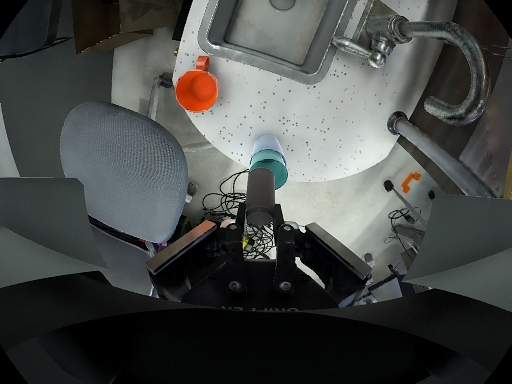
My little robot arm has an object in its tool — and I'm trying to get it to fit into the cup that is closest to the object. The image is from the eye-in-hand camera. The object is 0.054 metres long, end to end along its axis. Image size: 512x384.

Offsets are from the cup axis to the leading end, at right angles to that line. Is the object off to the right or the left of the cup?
It's off to the left.

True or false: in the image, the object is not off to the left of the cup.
False

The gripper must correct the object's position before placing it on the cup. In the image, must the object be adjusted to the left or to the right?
To the right

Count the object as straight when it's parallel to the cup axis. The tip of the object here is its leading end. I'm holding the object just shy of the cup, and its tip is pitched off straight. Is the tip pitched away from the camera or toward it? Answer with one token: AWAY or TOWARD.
TOWARD

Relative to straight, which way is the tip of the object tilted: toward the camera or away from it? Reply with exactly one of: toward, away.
toward

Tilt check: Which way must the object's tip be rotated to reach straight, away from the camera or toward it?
The tip must be rotated 13° away from the camera.

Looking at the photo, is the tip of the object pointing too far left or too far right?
It's pointing too far right.

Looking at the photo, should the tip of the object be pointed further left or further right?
It should be pointed further left.

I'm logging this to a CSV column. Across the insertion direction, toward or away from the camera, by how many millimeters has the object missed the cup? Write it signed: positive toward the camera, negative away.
20

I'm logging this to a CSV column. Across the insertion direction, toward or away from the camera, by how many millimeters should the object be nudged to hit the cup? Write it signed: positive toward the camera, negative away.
-20
